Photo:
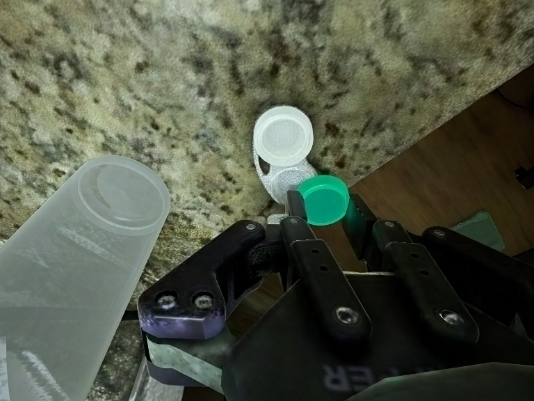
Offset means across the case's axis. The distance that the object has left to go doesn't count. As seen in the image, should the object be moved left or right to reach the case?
Left
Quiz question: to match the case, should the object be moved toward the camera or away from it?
Toward it
